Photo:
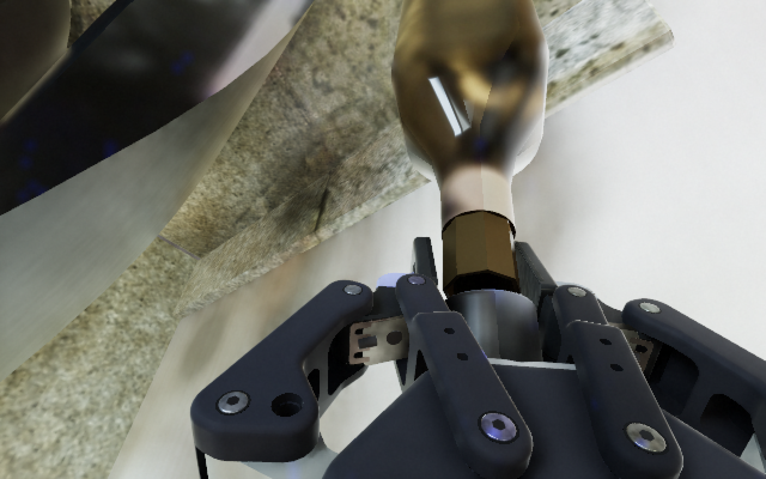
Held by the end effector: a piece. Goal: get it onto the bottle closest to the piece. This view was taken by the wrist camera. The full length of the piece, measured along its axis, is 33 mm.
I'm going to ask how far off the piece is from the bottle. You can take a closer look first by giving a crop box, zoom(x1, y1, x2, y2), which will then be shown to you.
zoom(390, 210, 570, 390)
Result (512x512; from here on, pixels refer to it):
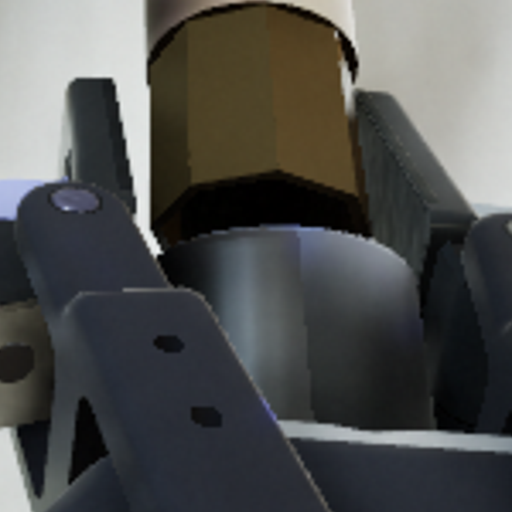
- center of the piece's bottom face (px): (271,279)
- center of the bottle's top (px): (260,236)
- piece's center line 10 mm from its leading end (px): (276,363)
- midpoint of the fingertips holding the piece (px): (218,142)
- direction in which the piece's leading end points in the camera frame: [0.07, -0.85, 0.53]
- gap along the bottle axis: 0.55 cm
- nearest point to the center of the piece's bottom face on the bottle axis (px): (263,277)
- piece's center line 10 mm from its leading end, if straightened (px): (277,358)
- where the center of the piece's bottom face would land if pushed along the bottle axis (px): (268,238)

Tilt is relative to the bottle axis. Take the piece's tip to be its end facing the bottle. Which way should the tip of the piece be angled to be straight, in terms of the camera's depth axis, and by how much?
Away from the camera, 9°

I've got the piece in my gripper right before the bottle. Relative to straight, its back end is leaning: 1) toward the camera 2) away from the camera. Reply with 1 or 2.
2
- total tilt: 9 degrees
